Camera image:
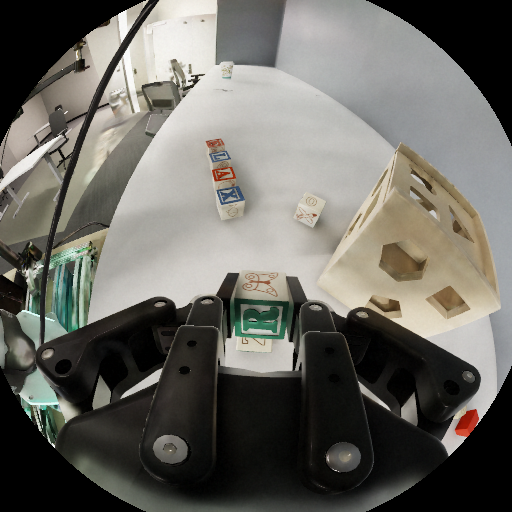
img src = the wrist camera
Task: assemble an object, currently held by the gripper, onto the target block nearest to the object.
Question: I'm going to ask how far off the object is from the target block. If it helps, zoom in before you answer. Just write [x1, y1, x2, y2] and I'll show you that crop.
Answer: [190, 260, 300, 370]
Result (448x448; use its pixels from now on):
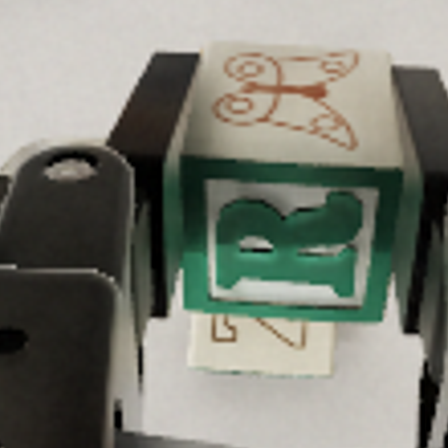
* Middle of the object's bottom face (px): [287, 251]
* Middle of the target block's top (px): [266, 300]
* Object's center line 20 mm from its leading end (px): [293, 153]
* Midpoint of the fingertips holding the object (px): [292, 123]
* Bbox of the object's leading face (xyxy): [180, 186, 384, 327]
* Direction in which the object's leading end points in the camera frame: [-0.03, 0.91, 0.41]
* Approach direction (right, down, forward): [-0.08, 0.49, 0.87]
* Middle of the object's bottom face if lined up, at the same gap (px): [284, 276]
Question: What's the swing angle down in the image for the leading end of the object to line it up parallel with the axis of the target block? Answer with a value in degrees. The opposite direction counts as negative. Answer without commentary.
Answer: -36
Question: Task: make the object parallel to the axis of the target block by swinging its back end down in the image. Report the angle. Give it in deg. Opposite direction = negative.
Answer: 36
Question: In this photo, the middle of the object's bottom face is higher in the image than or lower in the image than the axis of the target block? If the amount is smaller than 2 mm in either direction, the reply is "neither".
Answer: Higher
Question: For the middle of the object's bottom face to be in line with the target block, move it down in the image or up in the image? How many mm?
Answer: 4.0 mm down
